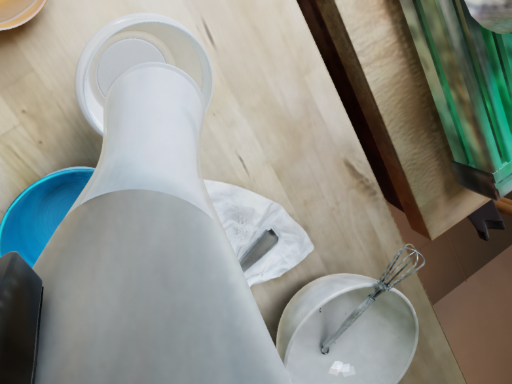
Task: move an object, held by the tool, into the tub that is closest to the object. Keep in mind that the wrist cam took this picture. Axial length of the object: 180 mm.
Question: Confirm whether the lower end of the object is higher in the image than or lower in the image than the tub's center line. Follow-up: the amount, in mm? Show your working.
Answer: Leading end at (153, 111), tub at (151, 87)
Gap along the axis ≈ 11.1 mm
Pushed straight in, it lands at (149, 107)
Its miss has a component of 19.8 px down in the image
Scale that way ≈ 1.52 px/mm
Offset = 19.8 / 1.52 = 13.0 mm
Final answer: 13.0 mm lower
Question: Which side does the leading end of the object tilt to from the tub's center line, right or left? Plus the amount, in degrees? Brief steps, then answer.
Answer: Leading end at (153, 111)
50 mm back along its center line: (150, 145)
If it were straight, that would be at (178, 136)
The difference has a component of 26.4 px left
At about 2.05 px/mm, that's 26.4 / 2.05 = 12.9 mm
Its rear end leans asin(12.9 / 50) = 15° that way, so its leading end points right
Final answer: 15 degrees right
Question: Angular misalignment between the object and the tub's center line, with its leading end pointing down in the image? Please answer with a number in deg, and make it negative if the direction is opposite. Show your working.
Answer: Leading end at (153, 111)
50 mm back along its center line: (150, 145)
If it were straight, that would be at (178, 136)
The difference has a component of 8.9 px down in the image
At about 2.03 px/mm, that's 8.9 / 2.03 = 4.4 mm
Its rear end leans asin(4.4 / 50) = 5° that way, so its leading end points up in the image
Final answer: -5
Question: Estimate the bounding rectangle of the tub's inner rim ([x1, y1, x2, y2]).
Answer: [86, 21, 211, 148]
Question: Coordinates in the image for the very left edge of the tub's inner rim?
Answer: (85, 89)
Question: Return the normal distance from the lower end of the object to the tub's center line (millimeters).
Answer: 13.1
